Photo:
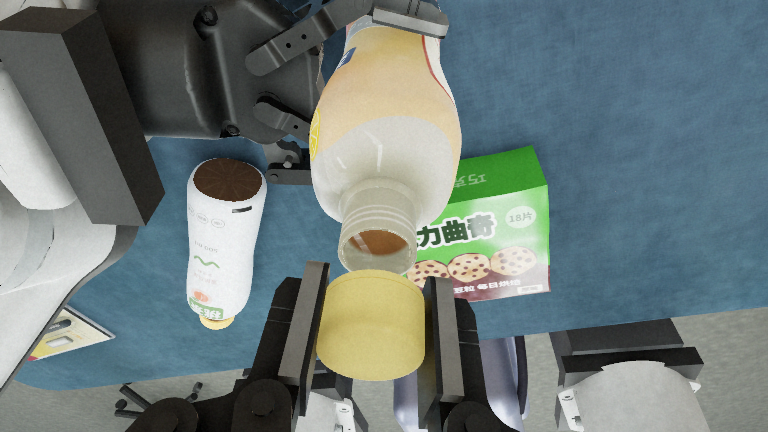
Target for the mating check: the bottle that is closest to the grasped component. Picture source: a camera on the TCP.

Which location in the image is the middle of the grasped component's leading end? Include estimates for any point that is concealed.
(374, 301)
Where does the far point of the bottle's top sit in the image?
(375, 280)
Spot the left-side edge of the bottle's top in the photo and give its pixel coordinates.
(337, 252)
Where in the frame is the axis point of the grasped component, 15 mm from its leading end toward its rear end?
(370, 345)
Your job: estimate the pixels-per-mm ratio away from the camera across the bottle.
2.1
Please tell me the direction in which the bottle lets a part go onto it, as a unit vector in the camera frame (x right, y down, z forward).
[0.04, -0.68, 0.73]
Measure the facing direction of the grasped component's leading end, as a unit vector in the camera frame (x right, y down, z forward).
[0.05, -0.68, 0.73]
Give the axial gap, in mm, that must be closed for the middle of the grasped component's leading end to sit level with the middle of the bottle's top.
14 mm
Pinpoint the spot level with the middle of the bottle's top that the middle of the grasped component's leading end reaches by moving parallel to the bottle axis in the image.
(376, 265)
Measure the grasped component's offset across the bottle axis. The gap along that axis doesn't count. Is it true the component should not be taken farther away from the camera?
Yes
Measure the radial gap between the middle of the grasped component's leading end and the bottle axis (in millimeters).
5 mm
